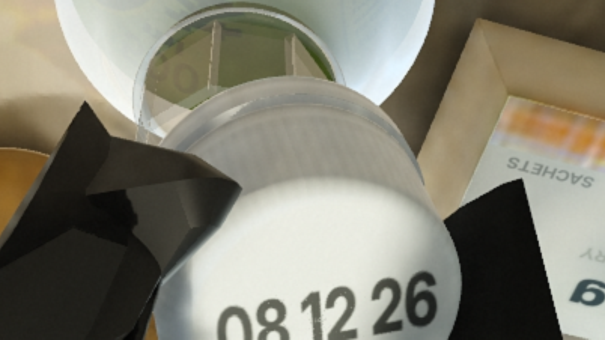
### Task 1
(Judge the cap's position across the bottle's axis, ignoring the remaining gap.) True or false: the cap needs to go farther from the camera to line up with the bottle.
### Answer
True
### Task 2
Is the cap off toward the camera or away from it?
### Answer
toward
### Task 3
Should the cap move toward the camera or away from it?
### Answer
away
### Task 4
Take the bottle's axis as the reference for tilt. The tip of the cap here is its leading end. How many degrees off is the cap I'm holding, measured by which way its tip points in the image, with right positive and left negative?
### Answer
-10°
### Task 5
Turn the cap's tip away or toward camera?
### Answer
toward
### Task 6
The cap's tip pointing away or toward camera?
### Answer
away
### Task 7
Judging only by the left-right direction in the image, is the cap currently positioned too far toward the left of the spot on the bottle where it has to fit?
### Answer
No
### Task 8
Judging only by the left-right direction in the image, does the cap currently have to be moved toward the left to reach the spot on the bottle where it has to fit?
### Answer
Yes
